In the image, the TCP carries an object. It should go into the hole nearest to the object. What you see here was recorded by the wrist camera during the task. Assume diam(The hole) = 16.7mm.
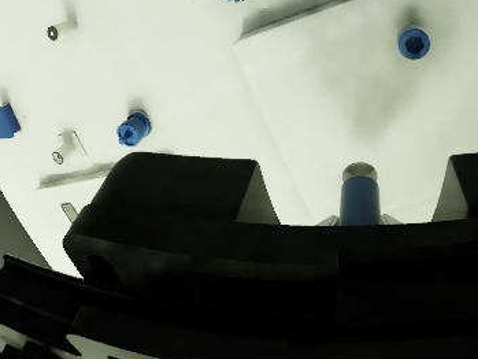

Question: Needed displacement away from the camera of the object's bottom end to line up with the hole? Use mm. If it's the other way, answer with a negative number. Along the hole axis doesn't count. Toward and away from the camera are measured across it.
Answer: +9.4
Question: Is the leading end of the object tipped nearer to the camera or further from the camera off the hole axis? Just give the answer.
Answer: Nearer
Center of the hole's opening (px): [359, 177]
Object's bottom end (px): [360, 189]
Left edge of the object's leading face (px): [340, 189]
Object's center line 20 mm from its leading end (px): [359, 222]
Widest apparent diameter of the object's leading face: 38 px
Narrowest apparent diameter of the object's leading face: 28 px
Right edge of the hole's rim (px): [377, 176]
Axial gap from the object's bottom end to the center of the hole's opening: 24.3 mm
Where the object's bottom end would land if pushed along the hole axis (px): [359, 160]
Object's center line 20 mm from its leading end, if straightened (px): [360, 218]
